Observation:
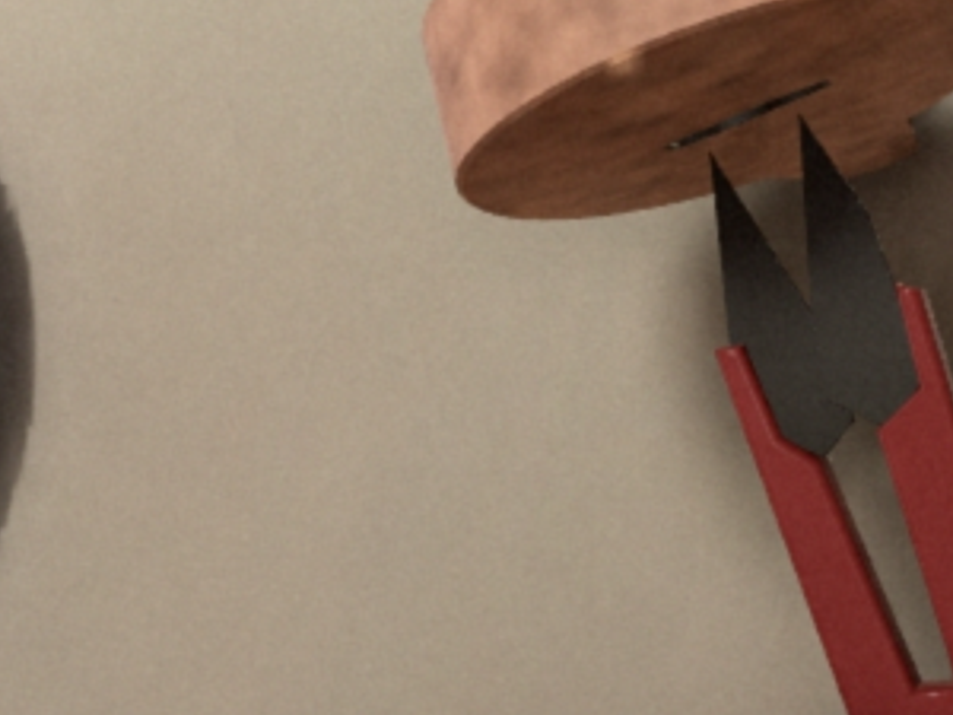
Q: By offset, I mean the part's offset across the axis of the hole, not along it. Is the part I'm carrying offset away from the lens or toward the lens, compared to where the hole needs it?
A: It's offset away from the lens.

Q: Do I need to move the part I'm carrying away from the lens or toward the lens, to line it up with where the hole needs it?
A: I need to move it toward the lens.
